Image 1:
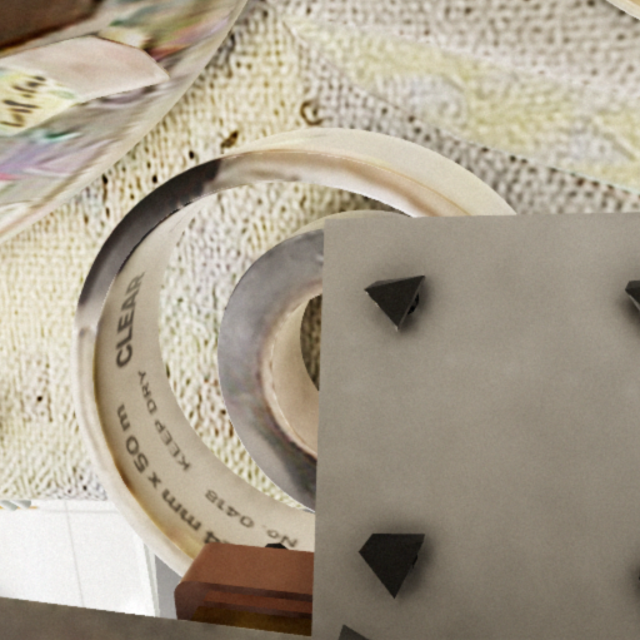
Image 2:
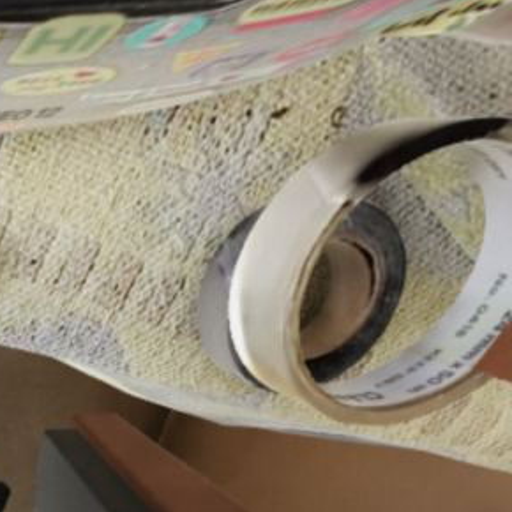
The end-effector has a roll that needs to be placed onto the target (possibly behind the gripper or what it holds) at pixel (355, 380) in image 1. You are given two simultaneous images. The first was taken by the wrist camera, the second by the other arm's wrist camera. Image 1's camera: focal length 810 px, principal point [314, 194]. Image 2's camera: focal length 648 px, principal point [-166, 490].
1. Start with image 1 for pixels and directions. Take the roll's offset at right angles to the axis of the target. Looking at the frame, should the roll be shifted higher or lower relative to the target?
Lower
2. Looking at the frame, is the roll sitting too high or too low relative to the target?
Too high
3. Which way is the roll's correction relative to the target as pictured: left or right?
Right
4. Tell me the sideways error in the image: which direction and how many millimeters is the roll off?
Left, 1.4 mm
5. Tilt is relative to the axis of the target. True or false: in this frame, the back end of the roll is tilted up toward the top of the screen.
False
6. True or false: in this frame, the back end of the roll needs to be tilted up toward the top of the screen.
True
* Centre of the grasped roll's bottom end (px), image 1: [335, 341]
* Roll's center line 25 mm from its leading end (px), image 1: [302, 390]
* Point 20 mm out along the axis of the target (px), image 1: [332, 414]
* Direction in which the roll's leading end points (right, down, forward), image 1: [0.27, -0.18, 0.95]
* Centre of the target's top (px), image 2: [316, 301]
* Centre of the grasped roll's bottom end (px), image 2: [362, 269]
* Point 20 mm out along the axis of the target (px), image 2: [360, 310]
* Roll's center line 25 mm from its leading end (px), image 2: [426, 282]
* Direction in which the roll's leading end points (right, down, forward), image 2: [-0.08, -0.47, 0.88]
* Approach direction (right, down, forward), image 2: [-0.08, -0.42, 0.90]
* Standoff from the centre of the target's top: 12.0 mm
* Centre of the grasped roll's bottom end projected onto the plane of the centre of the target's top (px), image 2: [335, 266]
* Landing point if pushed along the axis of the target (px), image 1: [349, 325]
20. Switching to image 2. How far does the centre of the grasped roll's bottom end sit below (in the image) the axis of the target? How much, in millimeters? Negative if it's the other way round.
-12.8
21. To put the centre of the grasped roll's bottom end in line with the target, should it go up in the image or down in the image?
Down
